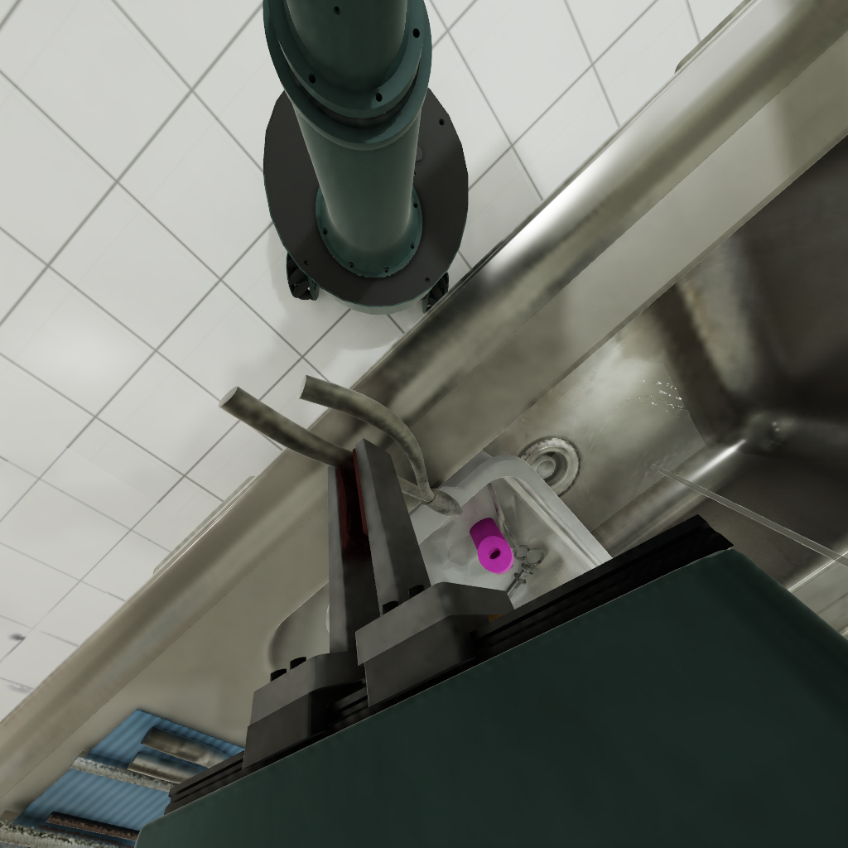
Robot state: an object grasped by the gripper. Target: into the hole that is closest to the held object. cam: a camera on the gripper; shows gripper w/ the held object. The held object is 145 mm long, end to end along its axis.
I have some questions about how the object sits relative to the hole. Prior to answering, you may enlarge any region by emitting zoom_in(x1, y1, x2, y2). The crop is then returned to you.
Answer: zoom_in(400, 460, 510, 570)
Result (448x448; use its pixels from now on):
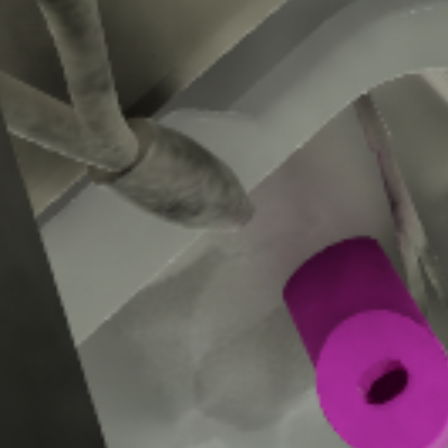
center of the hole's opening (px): [383, 381]
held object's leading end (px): [237, 215]
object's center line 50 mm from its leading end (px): [54, 114]
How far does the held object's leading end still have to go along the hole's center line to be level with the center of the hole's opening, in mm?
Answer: Unclear from nearly end-on: probably 125 to 158 mm. A side view would settle it.
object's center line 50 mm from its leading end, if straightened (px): [133, 112]
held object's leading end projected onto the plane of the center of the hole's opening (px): [381, 356]
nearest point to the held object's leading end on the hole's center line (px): [237, 252]
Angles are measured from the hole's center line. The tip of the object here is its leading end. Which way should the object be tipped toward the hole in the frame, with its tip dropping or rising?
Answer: rising
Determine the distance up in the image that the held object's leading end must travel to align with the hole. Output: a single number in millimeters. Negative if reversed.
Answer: -6.0
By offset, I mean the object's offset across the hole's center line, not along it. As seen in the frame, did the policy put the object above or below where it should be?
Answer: Above
